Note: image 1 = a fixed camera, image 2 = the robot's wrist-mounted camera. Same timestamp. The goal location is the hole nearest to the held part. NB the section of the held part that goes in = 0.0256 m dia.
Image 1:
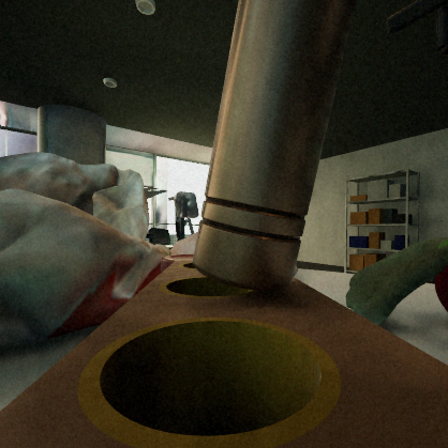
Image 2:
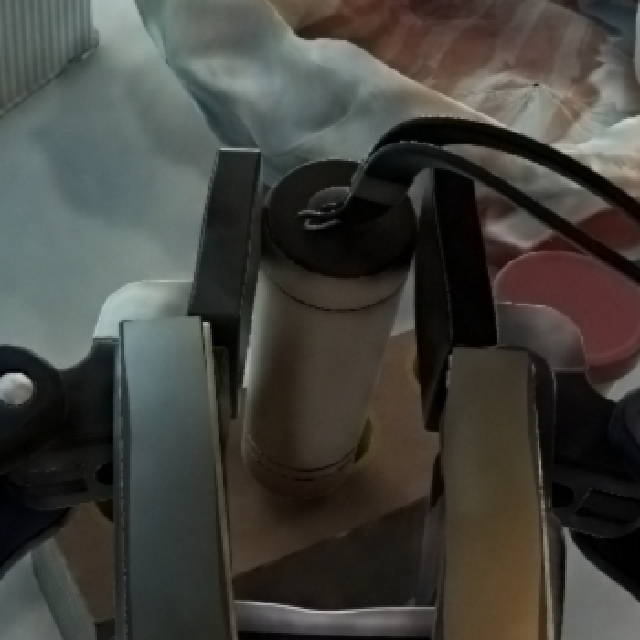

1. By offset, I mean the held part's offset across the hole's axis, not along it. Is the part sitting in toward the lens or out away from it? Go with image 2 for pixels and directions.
in
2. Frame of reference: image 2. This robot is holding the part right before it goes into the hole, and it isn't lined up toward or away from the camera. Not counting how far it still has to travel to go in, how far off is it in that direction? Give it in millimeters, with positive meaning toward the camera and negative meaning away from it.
+12.5 mm
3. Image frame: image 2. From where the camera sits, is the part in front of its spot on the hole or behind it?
in front
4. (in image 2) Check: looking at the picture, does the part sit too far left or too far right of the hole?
Too far left
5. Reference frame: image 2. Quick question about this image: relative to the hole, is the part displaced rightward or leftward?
It's displaced leftward.
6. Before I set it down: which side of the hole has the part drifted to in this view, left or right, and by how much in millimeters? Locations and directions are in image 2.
Left, 3.6 millimeters
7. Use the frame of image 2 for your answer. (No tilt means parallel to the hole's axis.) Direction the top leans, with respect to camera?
Toward the camera.
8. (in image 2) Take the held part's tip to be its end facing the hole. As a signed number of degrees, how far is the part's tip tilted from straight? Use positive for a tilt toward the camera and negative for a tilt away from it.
-12°
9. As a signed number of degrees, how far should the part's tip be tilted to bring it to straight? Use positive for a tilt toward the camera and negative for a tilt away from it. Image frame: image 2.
+12°
